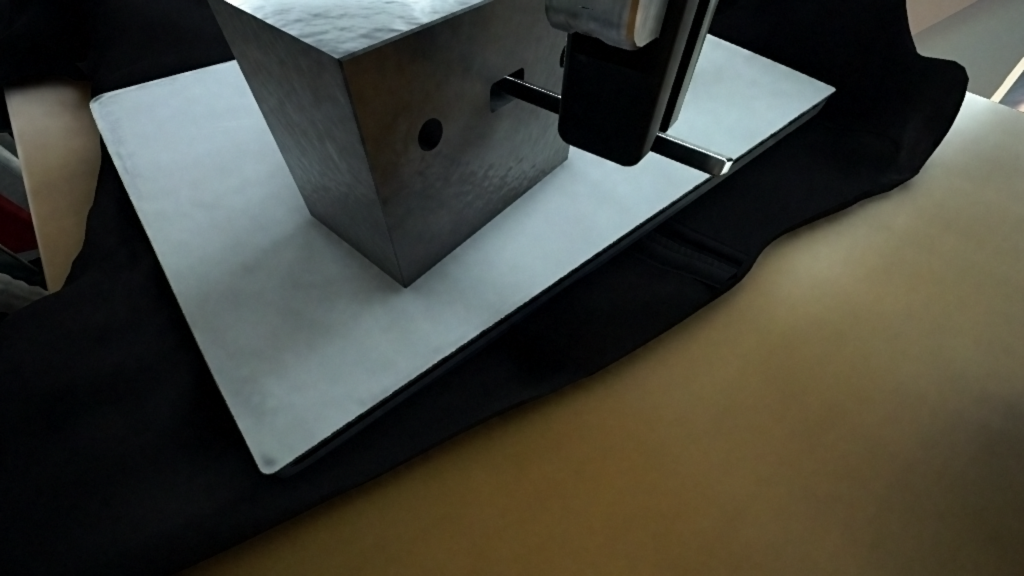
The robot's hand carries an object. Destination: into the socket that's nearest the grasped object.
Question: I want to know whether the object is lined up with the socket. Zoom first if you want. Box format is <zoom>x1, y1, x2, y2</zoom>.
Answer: <zoom>470, 20, 610, 160</zoom>
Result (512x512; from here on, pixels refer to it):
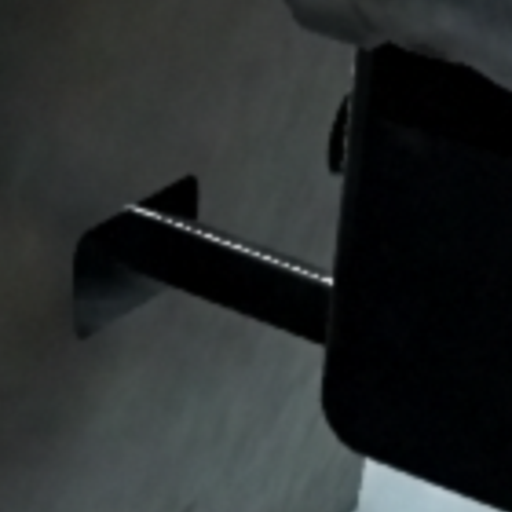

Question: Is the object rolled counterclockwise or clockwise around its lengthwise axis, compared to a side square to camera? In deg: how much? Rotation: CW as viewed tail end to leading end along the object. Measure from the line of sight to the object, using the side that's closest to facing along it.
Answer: counterclockwise, 5 degrees

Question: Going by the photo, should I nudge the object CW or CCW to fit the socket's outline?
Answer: Nudge it 26° CCW.

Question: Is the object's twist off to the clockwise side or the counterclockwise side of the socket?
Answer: clockwise

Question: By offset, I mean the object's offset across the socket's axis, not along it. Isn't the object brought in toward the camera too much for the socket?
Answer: Yes

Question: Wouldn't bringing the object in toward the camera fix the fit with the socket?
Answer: No
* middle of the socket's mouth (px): (137, 256)
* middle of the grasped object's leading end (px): (149, 239)
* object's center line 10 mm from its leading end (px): (259, 281)
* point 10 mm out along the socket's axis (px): (243, 304)
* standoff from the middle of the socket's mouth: 2 mm
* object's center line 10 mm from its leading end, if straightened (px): (258, 287)
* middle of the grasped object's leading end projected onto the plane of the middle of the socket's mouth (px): (129, 230)
